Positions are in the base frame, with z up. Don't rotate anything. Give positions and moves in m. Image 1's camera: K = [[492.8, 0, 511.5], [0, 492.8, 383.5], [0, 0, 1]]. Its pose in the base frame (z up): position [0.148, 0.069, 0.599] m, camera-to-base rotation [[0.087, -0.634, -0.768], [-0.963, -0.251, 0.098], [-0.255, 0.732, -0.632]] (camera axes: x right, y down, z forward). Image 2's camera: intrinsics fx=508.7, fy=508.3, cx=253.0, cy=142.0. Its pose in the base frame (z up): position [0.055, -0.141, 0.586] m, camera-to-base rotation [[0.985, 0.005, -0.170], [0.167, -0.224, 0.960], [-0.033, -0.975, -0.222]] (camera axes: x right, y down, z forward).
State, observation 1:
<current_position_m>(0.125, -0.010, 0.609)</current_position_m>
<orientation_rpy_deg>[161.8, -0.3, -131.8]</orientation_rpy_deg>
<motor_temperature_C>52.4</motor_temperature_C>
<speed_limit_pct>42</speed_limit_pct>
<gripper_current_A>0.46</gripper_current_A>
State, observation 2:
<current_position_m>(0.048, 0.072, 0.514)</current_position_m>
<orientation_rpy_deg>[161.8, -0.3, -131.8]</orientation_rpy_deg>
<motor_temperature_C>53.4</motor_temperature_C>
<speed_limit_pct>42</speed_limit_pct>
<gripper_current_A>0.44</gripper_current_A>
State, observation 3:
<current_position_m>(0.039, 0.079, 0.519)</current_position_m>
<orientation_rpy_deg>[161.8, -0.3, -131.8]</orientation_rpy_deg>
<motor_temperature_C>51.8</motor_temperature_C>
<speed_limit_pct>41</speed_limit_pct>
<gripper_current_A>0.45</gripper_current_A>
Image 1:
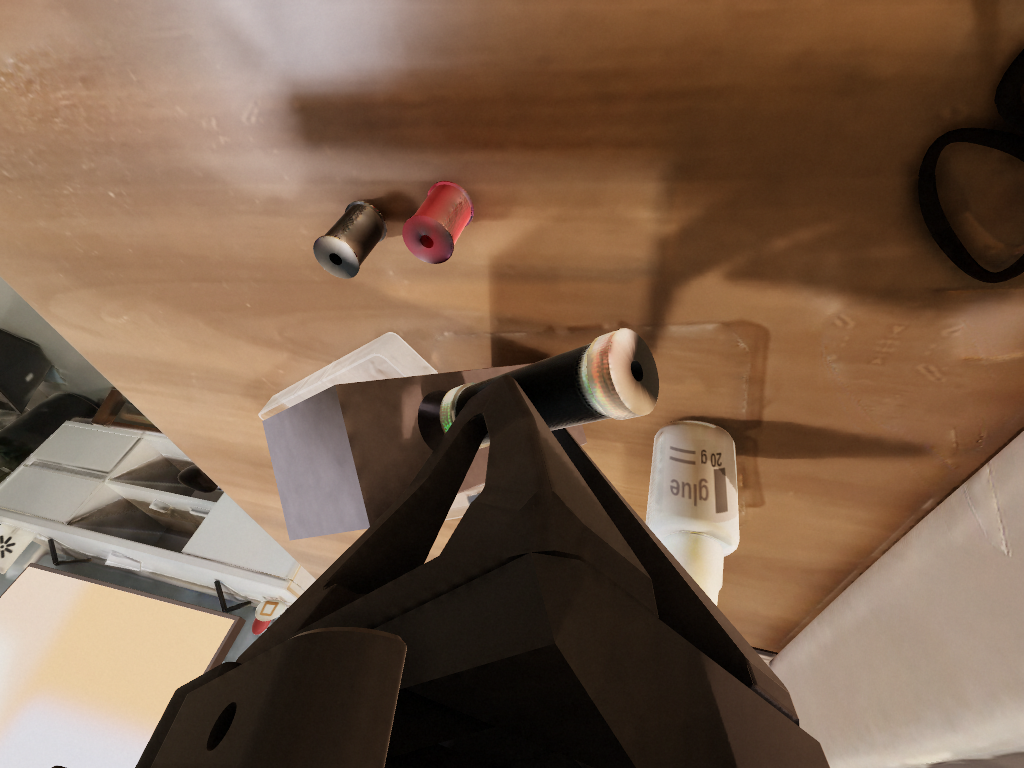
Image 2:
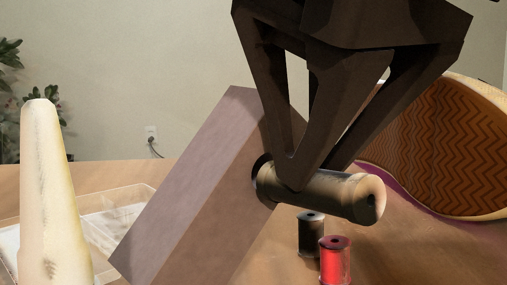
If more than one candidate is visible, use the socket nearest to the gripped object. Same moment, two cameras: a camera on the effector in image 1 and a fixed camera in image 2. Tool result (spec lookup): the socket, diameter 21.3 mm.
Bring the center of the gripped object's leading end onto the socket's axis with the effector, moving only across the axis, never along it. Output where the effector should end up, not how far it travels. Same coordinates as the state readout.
(0.041, 0.081, 0.521)
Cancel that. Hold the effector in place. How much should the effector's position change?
(0.000, 0.000, 0.000)
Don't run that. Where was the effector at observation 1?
(0.125, -0.010, 0.609)
